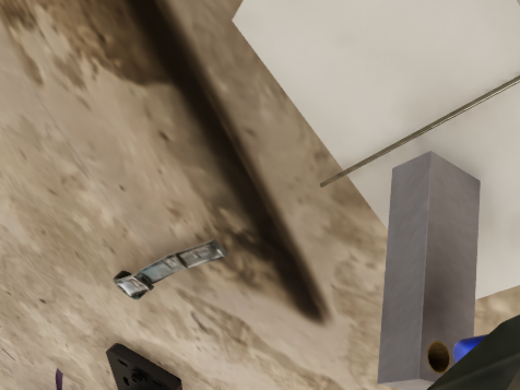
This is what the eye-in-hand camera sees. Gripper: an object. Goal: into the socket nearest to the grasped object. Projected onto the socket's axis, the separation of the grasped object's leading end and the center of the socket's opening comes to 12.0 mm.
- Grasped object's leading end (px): (458, 354)
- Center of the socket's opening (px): (438, 357)
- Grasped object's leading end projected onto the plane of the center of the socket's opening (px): (433, 357)
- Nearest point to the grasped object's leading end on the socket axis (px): (463, 353)
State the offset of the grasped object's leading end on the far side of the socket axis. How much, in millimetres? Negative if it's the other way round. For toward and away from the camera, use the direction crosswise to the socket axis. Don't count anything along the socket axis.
-2.8
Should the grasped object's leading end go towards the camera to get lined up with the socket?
No
